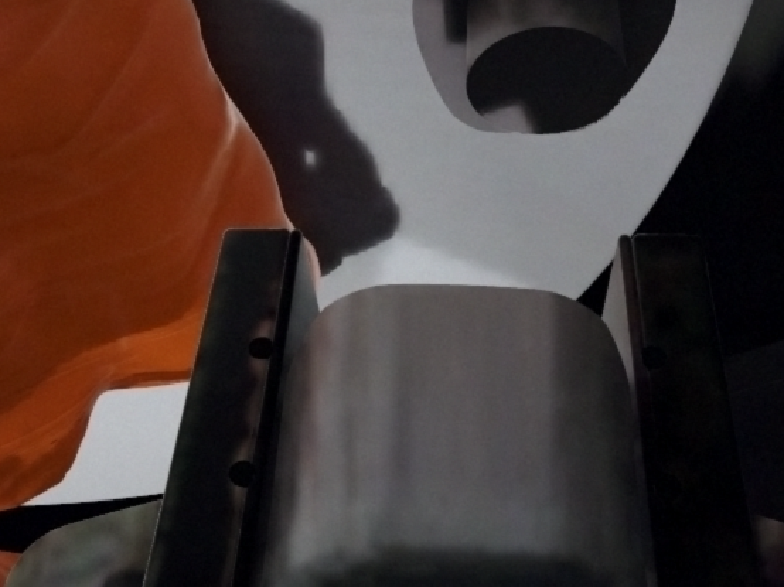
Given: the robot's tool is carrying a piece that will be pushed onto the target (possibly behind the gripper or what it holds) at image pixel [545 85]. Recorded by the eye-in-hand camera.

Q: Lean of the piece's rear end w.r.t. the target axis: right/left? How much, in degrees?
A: 0°
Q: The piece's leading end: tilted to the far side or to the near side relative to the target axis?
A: Far side
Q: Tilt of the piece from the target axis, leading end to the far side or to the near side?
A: Far side
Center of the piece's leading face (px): [454, 429]
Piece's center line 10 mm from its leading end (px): [452, 536]
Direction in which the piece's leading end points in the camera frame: [0.04, -0.79, 0.61]
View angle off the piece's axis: 63°
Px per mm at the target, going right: 8.9
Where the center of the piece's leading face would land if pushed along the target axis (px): [462, 86]
